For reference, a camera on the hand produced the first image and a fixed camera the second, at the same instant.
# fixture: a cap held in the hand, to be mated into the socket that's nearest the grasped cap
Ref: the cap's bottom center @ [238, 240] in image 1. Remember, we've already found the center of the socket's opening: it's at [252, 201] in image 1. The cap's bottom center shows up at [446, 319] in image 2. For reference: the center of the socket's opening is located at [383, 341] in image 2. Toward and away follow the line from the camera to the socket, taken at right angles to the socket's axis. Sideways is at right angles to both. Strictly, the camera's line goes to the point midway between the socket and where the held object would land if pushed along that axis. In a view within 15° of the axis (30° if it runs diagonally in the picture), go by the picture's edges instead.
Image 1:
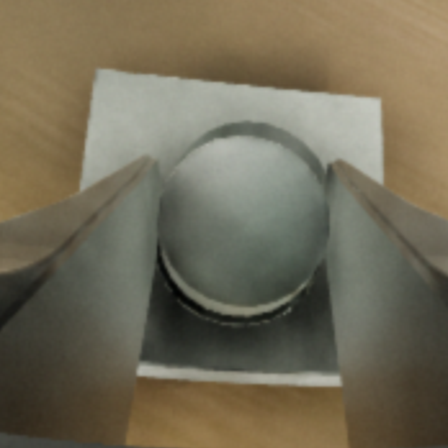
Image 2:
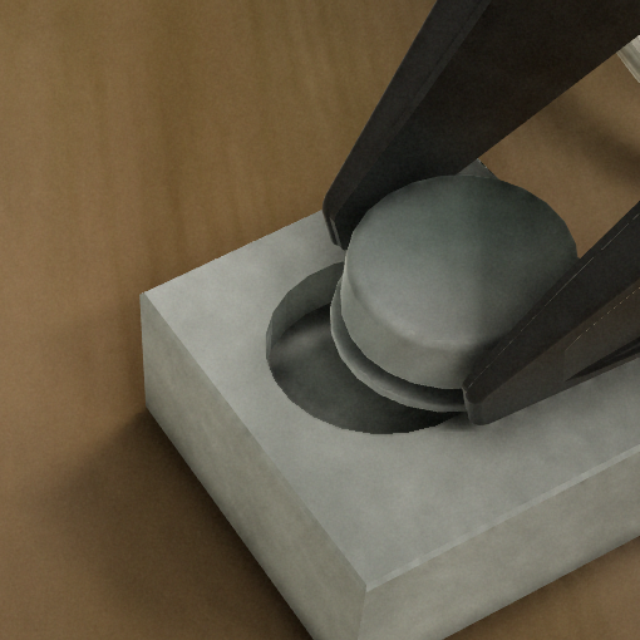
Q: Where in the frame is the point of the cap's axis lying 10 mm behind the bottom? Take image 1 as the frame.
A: [244, 224]

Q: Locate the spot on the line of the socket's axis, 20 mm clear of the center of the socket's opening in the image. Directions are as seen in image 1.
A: [273, 167]

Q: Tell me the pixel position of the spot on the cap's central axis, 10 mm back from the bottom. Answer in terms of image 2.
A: [457, 273]

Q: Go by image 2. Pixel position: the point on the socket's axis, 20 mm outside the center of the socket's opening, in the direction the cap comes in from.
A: [398, 240]

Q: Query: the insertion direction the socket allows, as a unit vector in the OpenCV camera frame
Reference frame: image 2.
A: [0.11, 0.55, 0.83]

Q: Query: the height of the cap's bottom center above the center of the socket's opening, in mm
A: 2

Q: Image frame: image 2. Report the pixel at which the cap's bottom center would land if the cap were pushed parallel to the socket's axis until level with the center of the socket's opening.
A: [444, 330]

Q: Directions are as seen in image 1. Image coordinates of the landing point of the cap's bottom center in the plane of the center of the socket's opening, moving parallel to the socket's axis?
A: [236, 243]

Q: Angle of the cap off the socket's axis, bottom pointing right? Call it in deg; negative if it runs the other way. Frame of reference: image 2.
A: -1

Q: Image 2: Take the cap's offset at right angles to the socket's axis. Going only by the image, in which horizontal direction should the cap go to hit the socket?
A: Leftward

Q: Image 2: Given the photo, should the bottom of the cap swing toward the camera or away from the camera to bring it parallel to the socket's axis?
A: toward

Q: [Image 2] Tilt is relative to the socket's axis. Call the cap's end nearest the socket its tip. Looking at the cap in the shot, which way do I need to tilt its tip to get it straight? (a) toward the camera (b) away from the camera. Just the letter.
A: a

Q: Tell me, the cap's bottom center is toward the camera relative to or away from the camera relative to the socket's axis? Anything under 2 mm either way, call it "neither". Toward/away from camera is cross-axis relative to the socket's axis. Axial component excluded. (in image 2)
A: away

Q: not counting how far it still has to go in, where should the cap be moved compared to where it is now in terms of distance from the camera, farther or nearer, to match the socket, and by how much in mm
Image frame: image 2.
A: nearer, 3 mm

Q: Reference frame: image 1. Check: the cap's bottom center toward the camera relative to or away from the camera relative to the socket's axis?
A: toward

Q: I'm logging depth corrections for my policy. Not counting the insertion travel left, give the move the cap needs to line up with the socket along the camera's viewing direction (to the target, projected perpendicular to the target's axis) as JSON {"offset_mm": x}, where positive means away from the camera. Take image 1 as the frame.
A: {"offset_mm": 8}

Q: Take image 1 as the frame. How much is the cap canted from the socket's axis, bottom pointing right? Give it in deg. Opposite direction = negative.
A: 4

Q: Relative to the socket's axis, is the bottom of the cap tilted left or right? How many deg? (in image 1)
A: 4 degrees right
